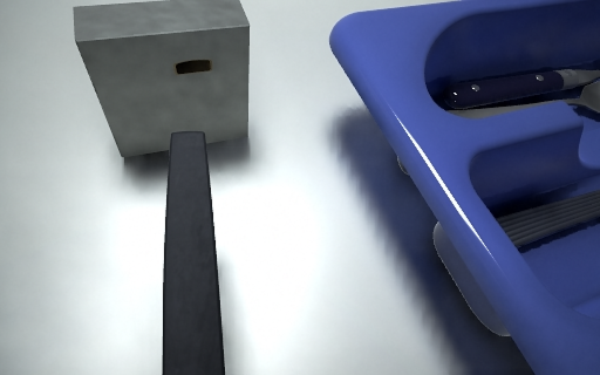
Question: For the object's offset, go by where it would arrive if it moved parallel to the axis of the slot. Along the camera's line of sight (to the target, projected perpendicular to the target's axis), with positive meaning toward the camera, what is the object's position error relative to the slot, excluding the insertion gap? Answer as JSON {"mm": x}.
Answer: {"mm": 4.1}

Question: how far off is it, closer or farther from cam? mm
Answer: closer, 4.1 mm

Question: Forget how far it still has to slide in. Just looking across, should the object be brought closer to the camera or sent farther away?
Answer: farther away

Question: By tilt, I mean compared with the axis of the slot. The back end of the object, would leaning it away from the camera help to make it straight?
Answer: No

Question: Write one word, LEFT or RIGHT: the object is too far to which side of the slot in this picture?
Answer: LEFT

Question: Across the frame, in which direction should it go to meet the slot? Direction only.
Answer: right

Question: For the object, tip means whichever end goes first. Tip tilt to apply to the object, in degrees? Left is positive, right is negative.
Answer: +9°
